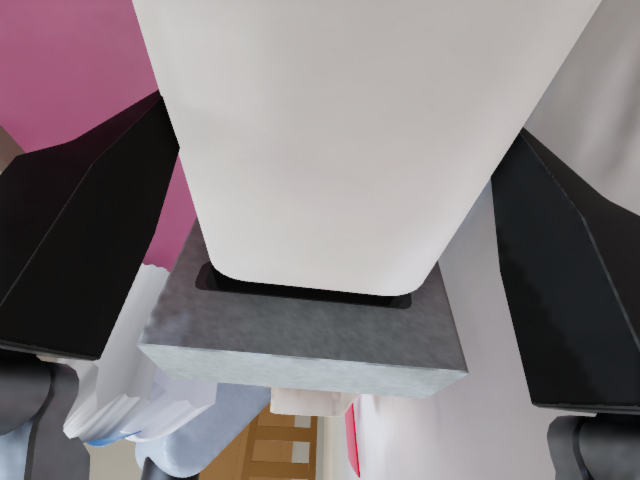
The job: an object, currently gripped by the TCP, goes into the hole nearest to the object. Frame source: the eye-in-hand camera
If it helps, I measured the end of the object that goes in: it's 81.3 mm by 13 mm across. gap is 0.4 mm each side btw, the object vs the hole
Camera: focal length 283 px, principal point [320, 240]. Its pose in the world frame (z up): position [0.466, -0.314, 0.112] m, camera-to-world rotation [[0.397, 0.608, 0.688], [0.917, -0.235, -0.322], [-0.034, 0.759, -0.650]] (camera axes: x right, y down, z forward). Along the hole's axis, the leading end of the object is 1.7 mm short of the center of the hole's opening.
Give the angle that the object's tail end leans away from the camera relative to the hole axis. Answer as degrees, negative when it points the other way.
-0.7
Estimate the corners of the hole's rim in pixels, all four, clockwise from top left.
[212, 260], [399, 279], [404, 307], [202, 288]
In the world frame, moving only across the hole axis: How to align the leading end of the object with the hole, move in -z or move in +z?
+z
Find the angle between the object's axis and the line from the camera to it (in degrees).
32.1 degrees
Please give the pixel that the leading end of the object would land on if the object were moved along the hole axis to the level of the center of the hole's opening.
[316, 281]
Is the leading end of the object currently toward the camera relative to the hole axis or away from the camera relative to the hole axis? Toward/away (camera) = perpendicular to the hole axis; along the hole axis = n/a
Away
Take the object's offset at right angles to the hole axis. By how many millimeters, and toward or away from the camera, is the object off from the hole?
1.8 mm away from the camera.
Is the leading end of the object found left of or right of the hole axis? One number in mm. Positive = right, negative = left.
+3.9
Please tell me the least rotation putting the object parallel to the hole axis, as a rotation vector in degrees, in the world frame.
[0, -1, -1]
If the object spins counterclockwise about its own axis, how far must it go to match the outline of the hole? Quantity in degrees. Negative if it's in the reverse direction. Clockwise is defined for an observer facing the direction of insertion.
+0.9
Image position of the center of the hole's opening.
[306, 283]
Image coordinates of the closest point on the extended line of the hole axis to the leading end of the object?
[306, 281]
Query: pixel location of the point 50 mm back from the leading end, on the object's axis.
[330, 186]
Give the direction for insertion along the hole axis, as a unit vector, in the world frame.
[0.87, -0.49, 0.00]
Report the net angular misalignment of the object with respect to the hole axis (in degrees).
1.0 degrees
